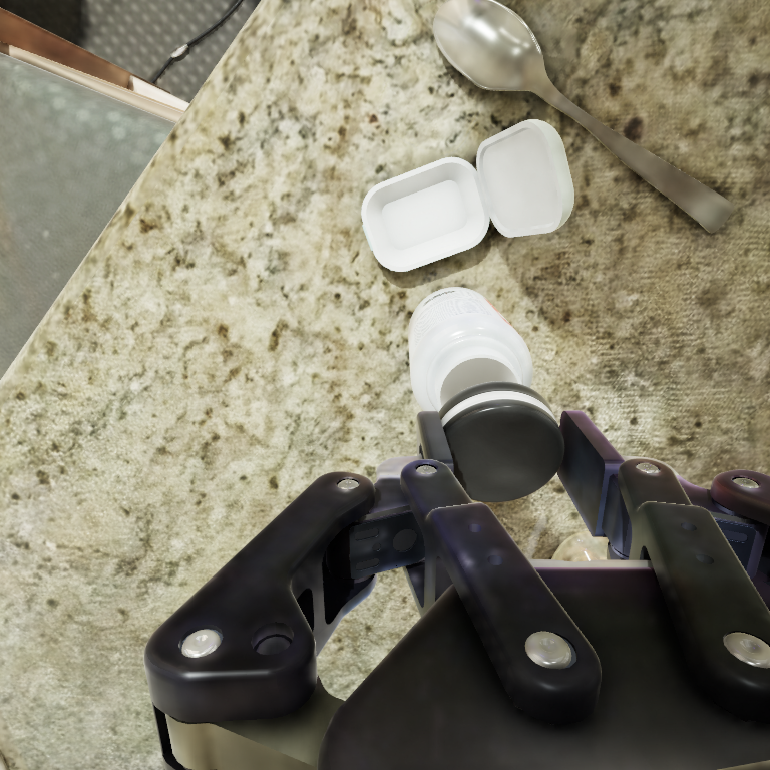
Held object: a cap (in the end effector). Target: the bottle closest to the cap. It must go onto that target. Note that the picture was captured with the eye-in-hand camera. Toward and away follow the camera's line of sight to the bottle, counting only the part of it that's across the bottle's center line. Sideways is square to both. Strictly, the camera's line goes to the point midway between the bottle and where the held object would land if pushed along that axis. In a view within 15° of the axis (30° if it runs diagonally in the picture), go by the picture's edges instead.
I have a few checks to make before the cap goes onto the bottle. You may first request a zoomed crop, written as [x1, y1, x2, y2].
[380, 320, 590, 530]
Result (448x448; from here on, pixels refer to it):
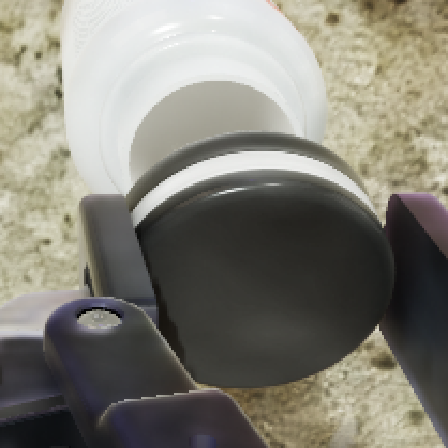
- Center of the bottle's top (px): (213, 161)
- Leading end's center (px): (241, 235)
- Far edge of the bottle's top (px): (244, 239)
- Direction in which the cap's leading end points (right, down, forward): [0.02, -0.56, 0.83]
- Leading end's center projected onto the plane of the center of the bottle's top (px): (219, 183)
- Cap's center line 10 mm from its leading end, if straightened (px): (252, 262)
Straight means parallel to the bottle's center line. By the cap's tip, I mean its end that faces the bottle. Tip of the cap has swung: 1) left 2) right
2
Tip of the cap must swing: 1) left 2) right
1
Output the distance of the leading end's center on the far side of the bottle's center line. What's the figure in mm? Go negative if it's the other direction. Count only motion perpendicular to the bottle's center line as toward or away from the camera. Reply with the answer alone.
4.2
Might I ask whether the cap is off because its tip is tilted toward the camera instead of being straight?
Yes
